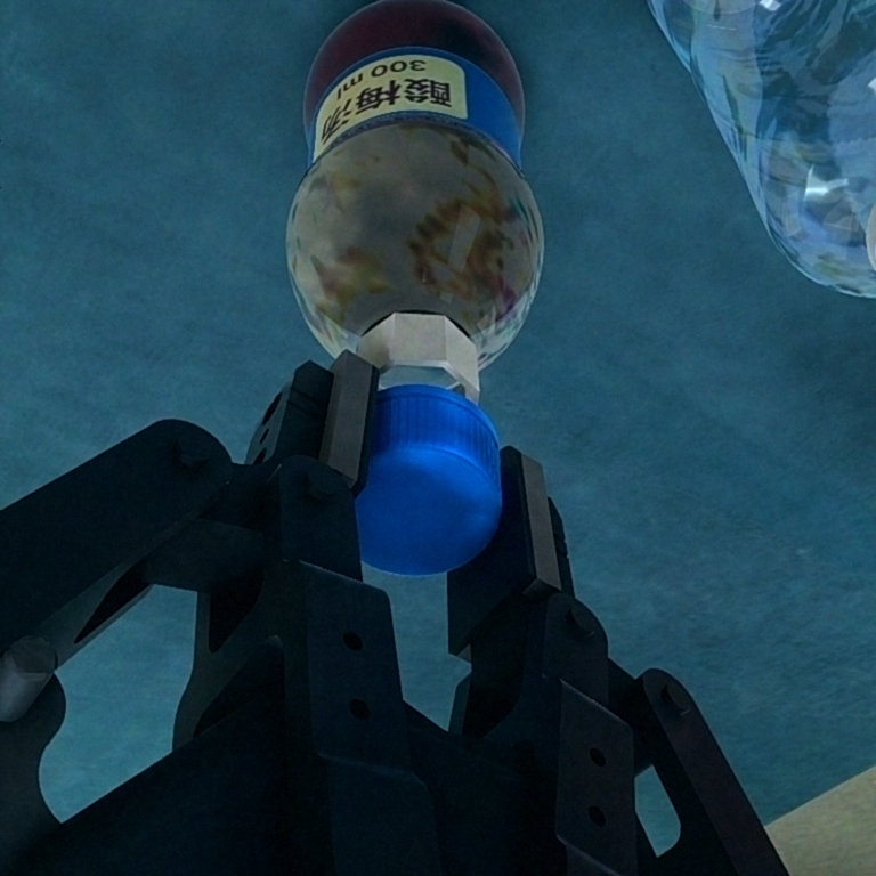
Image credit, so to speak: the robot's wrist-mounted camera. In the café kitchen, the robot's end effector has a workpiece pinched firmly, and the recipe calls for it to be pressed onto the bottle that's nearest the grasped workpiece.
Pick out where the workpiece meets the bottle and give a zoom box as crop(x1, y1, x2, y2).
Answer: crop(210, 300, 540, 630)
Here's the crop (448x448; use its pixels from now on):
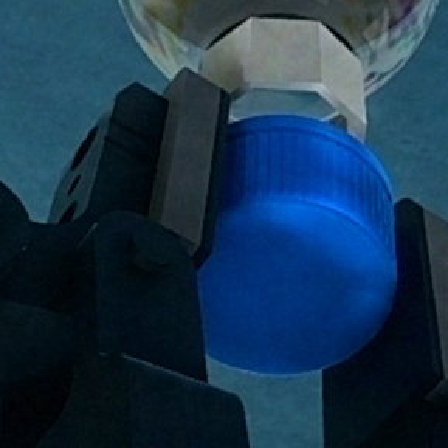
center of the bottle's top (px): (279, 147)
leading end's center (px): (280, 208)
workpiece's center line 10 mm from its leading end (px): (279, 254)
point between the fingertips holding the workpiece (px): (278, 217)
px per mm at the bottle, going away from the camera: 5.4
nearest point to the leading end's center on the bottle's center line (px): (280, 200)
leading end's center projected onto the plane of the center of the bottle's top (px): (279, 156)

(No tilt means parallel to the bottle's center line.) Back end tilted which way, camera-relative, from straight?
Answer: Toward the camera.

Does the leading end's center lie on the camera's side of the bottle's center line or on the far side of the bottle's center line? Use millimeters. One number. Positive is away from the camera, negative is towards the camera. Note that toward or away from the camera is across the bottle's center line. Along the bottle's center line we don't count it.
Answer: 2

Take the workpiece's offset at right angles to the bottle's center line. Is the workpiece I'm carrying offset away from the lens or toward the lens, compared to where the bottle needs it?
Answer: It's offset away from the lens.
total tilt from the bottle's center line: 7°
